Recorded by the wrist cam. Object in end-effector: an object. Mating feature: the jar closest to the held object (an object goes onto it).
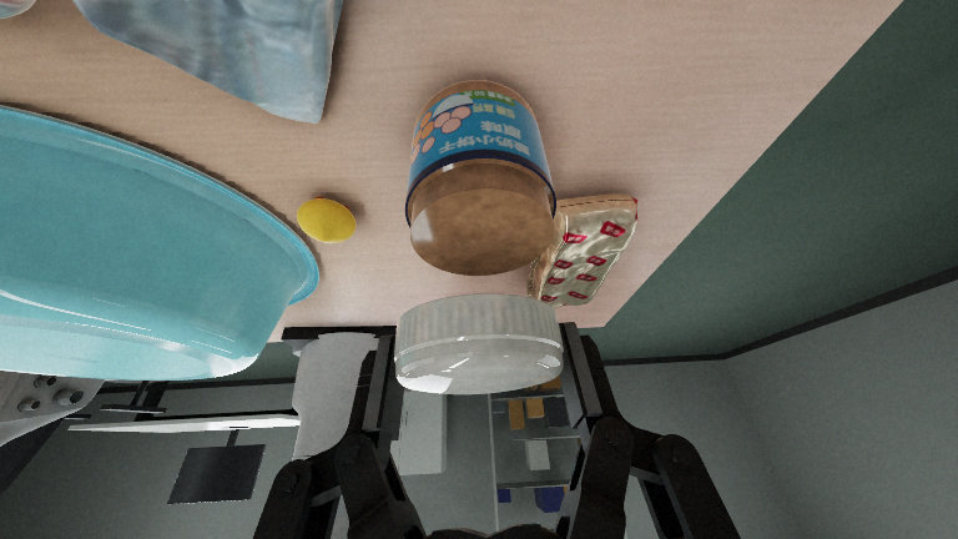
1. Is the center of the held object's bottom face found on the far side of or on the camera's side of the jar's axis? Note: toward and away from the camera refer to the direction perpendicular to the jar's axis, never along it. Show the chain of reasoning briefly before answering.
Leading end at (477, 325), jar at (482, 241)
Gap along the axis ≈ 30.5 mm
Pushed straight on, it lands at (474, 267)
Its miss has a component of 25.4 px away from the camera
Scale that way ≈ 1.16 px/mm
Offset = 25.4 / 1.16 = 21.9 mm
So: Far side

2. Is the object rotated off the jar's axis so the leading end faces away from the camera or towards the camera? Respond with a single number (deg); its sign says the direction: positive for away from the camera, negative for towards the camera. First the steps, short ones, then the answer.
If it were straight, the object would be seen about 70° from end-on
It's seen about 71° from end-on
Its tail end leans 71 - 70 = 1° away from the camera, so its leading end points towards the camera
So: -1

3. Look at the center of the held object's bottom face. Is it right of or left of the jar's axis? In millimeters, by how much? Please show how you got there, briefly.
Leading end at (477, 325), jar at (482, 241)
Gap along the axis ≈ 30.5 mm
Pushed straight on, it lands at (474, 267)
Its miss has a component of 9.0 px left
Scale that way ≈ 2.12 px/mm
Offset = 9.0 / 2.12 = 4.2 mm
So: 4.2 mm left

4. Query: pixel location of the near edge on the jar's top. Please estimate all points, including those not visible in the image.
(480, 188)

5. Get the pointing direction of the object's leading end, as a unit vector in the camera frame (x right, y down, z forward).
[-0.06, -0.87, 0.49]

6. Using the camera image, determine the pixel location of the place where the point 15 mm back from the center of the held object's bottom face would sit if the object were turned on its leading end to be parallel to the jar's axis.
(479, 359)

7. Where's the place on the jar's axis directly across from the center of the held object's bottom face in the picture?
(486, 305)
